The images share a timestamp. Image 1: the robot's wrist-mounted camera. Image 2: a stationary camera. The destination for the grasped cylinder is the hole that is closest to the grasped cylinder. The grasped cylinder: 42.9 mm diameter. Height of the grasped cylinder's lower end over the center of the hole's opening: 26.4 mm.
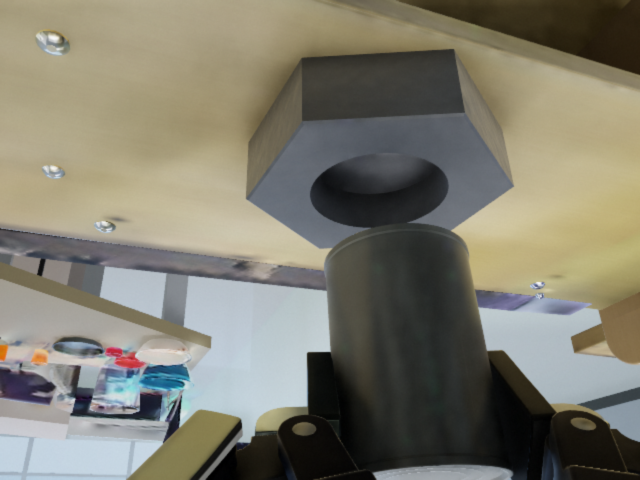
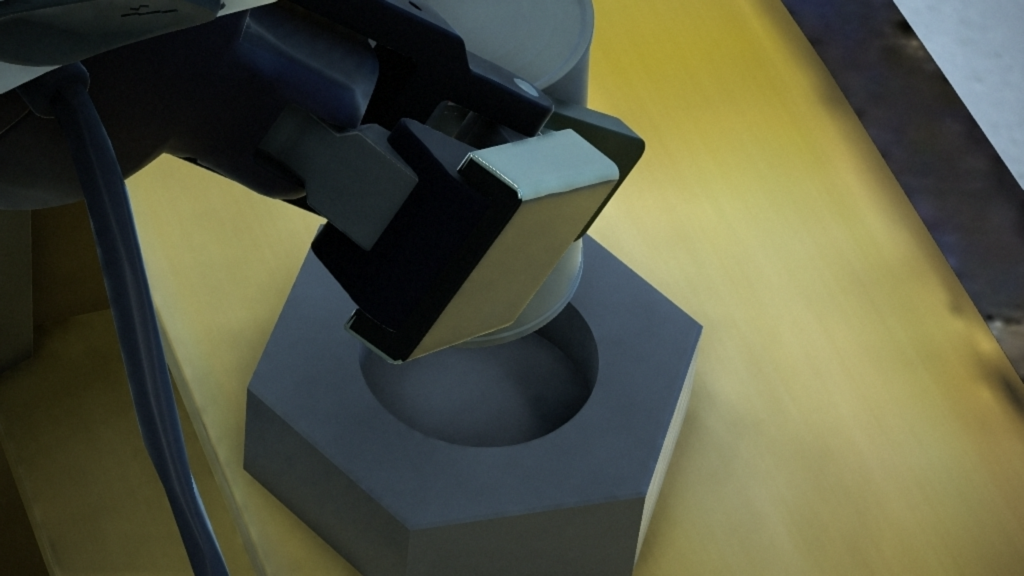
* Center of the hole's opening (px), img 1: (378, 194)
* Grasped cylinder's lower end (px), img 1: (395, 262)
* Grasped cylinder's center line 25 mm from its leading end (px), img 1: (405, 340)
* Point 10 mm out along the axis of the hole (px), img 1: (380, 220)
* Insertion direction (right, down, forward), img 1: [-0.02, -0.88, 0.47]
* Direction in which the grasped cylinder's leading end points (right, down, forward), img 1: [-0.04, -0.85, 0.52]
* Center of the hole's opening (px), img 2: (478, 354)
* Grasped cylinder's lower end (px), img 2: (464, 257)
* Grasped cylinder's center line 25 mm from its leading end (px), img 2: (465, 162)
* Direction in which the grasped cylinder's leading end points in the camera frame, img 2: [-0.02, 0.66, 0.75]
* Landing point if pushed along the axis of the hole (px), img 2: (453, 354)
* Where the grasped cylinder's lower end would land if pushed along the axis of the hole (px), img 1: (388, 187)

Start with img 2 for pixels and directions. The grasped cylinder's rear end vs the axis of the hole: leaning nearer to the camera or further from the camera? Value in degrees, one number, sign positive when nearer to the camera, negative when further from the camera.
2

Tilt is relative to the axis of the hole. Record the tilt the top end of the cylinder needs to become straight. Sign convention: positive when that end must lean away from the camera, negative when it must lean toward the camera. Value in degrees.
2°

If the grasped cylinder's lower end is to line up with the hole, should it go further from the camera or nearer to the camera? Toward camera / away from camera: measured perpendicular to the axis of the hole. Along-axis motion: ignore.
Further

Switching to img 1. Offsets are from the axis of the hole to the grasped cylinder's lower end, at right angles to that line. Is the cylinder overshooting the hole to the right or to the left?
right

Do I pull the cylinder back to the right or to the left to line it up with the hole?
left

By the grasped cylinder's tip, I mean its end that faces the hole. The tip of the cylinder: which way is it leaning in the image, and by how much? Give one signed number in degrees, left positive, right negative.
2°

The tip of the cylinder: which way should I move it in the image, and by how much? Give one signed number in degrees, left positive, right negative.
-2°
